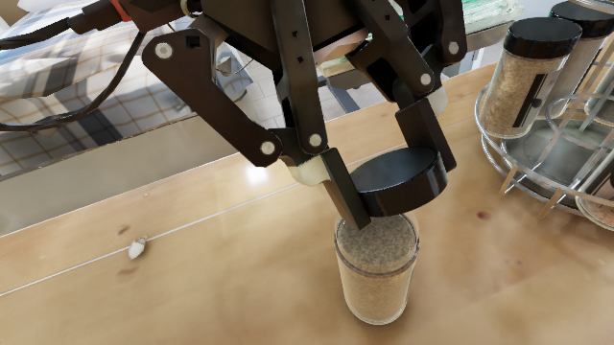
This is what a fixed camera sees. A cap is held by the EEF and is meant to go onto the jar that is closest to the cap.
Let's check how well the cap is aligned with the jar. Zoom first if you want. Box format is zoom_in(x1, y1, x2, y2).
zoom_in(250, 70, 490, 310)
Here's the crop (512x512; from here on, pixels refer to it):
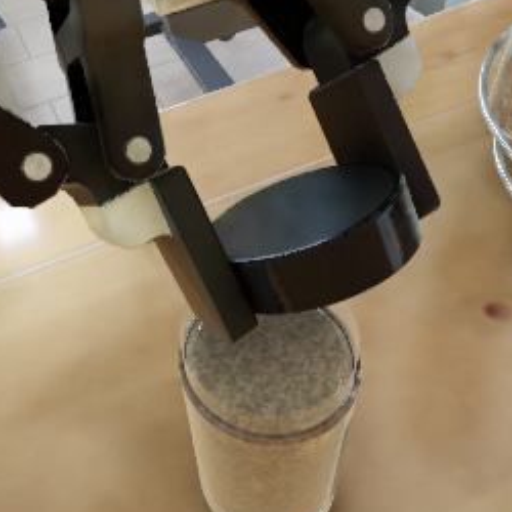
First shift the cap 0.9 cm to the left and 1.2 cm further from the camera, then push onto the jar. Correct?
No. That move goes the wrong way. Tilt the cap's back end 22° to the right and 24° nearer to the camera, pivoting on its bottom. Shift the cap 0.9 cm to the left and 1.2 cm nearer to the camera. Then push it straight on.
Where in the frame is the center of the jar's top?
(266, 331)
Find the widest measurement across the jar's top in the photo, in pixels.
180
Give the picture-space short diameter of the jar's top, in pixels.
150
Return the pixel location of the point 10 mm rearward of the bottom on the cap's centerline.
(298, 217)
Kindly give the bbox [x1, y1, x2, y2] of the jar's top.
[180, 262, 359, 414]
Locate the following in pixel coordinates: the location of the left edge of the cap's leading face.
(219, 281)
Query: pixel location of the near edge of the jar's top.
(259, 413)
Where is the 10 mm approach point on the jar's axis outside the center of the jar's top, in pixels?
(267, 306)
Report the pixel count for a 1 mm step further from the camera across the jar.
3.7
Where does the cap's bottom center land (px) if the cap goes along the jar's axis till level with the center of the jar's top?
(309, 294)
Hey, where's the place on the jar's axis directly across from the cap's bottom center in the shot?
(267, 295)
